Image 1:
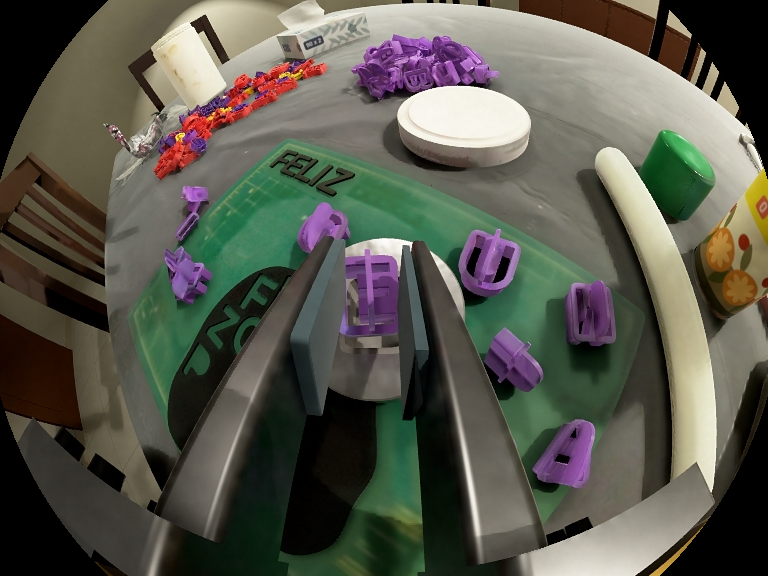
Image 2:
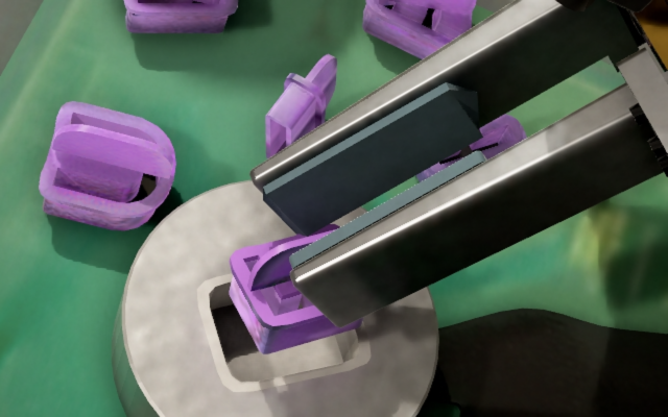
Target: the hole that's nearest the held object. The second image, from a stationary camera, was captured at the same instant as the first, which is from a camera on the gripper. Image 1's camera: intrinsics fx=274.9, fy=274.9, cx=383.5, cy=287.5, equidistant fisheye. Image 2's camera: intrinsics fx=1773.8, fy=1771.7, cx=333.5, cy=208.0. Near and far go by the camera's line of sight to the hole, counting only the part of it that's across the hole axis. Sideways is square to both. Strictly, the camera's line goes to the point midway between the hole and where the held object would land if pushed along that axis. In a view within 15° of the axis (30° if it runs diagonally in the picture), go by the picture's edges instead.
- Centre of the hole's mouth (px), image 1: [374, 310]
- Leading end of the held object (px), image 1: [369, 304]
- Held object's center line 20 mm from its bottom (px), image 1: [369, 282]
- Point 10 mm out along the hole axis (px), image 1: [368, 300]
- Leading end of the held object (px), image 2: [294, 307]
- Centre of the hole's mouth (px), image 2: [283, 321]
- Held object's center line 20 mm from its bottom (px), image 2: [312, 247]
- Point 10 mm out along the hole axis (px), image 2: [293, 303]
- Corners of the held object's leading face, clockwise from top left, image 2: [225, 288], [325, 261], [363, 326], [261, 355]
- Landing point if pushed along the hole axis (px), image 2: [287, 322]
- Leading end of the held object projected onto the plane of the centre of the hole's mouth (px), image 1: [374, 312]

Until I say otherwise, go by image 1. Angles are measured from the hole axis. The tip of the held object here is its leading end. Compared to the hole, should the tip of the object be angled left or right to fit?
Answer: Right.

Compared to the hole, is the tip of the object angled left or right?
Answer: Left.

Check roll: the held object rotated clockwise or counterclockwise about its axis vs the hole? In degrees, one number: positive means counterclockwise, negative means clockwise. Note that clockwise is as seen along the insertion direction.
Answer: 6

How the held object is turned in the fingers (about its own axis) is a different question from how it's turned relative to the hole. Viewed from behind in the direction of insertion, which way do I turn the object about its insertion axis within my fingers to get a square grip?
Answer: Clockwise

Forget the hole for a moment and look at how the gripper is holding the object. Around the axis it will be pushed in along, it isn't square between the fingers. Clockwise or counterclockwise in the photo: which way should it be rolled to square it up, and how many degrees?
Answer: clockwise, 7 degrees

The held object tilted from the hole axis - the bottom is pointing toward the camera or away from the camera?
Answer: Away

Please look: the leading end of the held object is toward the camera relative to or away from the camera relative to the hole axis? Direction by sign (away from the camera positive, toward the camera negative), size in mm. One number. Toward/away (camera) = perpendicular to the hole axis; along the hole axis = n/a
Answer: -0.5
